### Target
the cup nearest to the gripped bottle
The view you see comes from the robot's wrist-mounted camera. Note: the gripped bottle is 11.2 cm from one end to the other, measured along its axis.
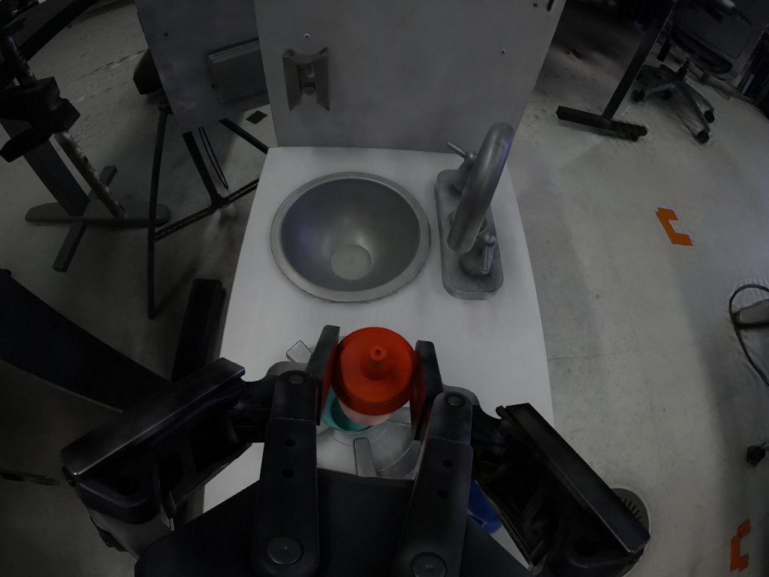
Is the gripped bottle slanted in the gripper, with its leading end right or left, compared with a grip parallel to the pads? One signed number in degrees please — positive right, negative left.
1

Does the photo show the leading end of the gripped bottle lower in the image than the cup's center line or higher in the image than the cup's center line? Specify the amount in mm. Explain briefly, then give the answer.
Leading end at (368, 397), cup at (350, 394)
Gap along the axis ≈ 7.9 mm
Pushed straight in, it lands at (368, 399)
Its miss has a component of 4.9 px down in the image
Scale that way ≈ 1.56 px/mm
Offset = 4.9 / 1.56 = 3.1 mm
Answer: 3.1 mm lower

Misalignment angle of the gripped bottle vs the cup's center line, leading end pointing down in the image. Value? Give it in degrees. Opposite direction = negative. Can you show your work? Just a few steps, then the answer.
Leading end at (368, 397)
50 mm back along its center line: (371, 384)
If it were straight, that would be at (370, 376)
The difference has a component of 7.2 px down in the image
At about 2.03 px/mm, that's 7.2 / 2.03 = 3.5 mm
Its rear end leans asin(3.5 / 50) = 4° that way, so its leading end points up in the image
Answer: -4

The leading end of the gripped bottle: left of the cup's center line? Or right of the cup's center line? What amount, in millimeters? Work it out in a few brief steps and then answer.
Leading end at (368, 397), cup at (350, 394)
Gap along the axis ≈ 7.9 mm
Pushed straight in, it lands at (368, 399)
Its miss has a component of 17.5 px right
Scale that way ≈ 1.61 px/mm
Offset = 17.5 / 1.61 = 10.9 mm
Answer: 10.9 mm right

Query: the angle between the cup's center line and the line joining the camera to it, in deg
12
